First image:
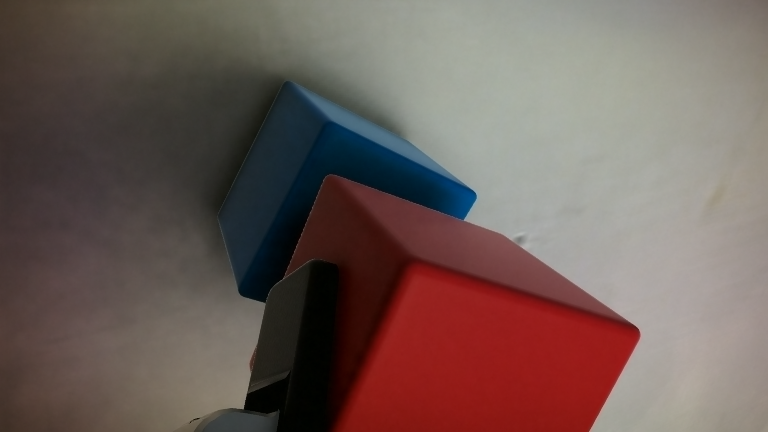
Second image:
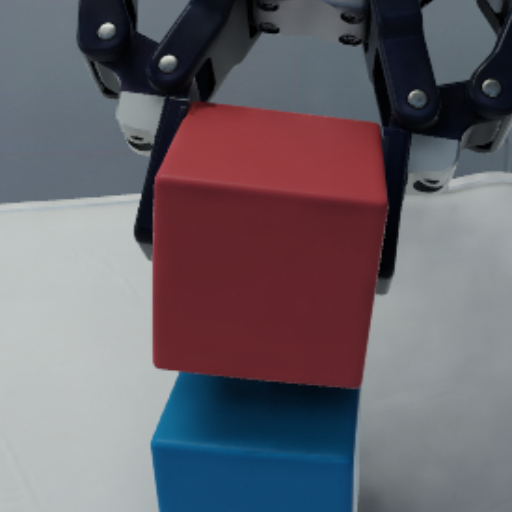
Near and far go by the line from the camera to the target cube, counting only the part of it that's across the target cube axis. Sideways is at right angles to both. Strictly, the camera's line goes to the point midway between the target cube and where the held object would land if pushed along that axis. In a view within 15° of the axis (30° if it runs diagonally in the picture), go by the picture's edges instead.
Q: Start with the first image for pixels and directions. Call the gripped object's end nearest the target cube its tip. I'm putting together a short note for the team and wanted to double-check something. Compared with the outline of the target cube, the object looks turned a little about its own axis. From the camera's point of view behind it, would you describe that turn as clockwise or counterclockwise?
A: Counterclockwise
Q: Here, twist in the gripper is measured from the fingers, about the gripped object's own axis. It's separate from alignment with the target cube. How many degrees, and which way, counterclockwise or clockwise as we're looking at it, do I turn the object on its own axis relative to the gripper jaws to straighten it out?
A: 5 degrees clockwise
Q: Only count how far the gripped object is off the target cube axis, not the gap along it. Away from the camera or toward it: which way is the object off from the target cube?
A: away
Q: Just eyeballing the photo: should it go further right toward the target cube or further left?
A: It should go further right.
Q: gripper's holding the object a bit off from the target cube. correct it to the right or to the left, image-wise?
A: to the right
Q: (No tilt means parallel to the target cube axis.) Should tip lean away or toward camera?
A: toward
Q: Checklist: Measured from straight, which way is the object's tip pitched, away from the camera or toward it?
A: The tip is pitched 6° away from the camera.
